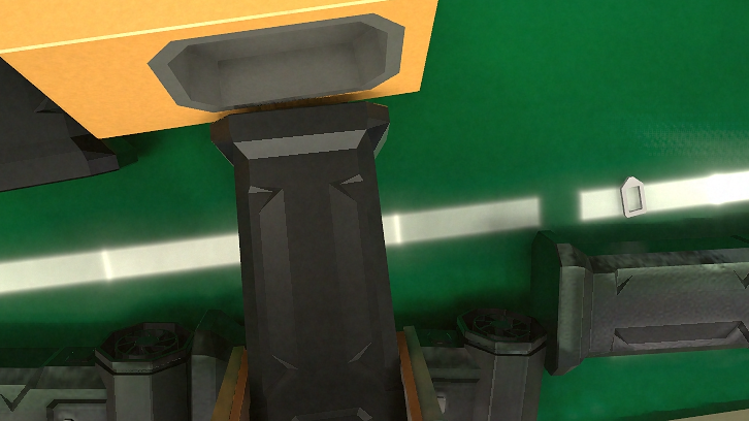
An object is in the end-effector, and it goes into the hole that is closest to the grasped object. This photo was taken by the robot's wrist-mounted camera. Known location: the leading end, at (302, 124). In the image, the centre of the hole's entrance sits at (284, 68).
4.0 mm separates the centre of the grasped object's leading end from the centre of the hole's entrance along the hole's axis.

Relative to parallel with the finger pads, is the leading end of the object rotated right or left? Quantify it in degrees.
0 degrees

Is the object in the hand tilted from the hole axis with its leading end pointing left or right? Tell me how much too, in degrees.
Right, 3 degrees

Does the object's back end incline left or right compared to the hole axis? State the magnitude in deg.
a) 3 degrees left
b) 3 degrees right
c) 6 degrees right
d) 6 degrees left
a

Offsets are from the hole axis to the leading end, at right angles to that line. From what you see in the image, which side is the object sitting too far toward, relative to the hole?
The right

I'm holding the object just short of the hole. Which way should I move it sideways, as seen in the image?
Left.

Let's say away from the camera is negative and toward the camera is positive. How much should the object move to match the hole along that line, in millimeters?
+33.2 mm

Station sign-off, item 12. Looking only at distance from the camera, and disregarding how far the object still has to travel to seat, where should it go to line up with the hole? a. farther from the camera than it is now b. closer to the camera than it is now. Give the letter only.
b

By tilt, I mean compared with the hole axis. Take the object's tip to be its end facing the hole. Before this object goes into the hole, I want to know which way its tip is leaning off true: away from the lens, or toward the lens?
Toward the lens

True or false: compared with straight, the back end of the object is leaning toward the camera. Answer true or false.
false
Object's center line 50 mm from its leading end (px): (315, 258)
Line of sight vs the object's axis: 70 degrees
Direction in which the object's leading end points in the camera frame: [-0.12, -0.97, 0.19]
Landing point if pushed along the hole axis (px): (300, 114)
